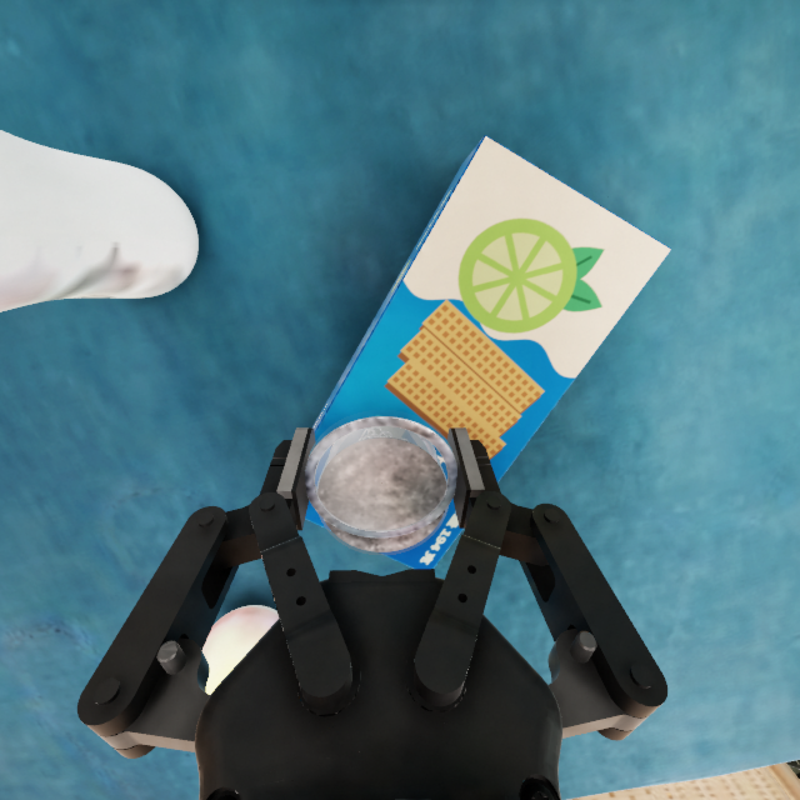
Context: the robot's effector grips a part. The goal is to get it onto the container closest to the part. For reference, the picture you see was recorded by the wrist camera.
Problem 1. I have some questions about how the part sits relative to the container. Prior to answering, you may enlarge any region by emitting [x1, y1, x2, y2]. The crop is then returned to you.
[170, 290, 510, 630]
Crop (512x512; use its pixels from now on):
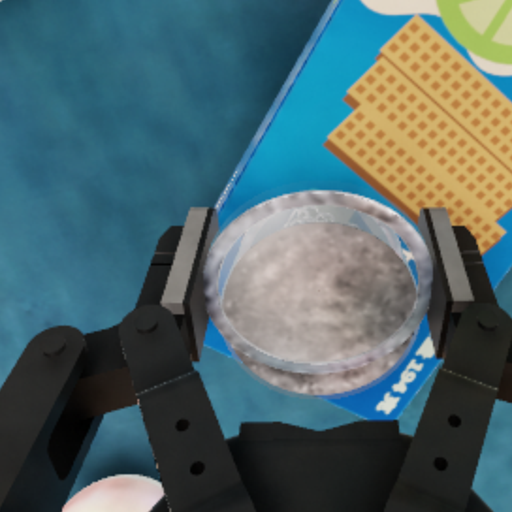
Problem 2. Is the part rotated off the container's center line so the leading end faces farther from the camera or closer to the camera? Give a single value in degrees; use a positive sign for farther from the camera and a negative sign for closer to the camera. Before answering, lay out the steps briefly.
Leading end at (319, 276)
10 mm back along its center line: (319, 301)
If it were straight, that would be at (318, 295)
The difference has a component of 6.3 px farther from the camera
At about 3.46 px/mm, that's 6.3 / 3.46 = 1.8 mm
Its back end leans asin(1.8 / 10) = 10° that way, so its leading end points closer to the camera
=> -10
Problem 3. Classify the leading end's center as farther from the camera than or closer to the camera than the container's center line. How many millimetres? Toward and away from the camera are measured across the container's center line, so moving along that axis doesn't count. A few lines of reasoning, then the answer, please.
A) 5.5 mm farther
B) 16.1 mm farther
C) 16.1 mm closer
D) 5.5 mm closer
Leading end at (319, 276), container at (320, 313)
Gap along the axis ≈ 8.0 mm
Pushed straight on, it lands at (319, 262)
Its miss has a component of 50.1 px closer to the camera
Scale that way ≈ 3.11 px/mm
Offset = 50.1 / 3.11 = 16.1 mm
=> C
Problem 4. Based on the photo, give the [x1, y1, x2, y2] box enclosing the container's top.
[219, 219, 421, 397]
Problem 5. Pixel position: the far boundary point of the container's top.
(320, 397)
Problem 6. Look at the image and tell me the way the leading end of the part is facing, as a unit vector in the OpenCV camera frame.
[-0.06, -0.48, 0.88]
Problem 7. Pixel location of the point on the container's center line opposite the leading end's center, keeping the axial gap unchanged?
(320, 328)
